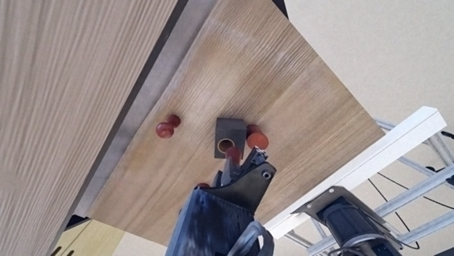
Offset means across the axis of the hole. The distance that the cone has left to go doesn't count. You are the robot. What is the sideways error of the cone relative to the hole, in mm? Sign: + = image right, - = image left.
+10.9 mm

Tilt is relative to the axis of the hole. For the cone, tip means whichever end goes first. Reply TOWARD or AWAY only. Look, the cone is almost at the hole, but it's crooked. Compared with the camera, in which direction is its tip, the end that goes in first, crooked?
AWAY
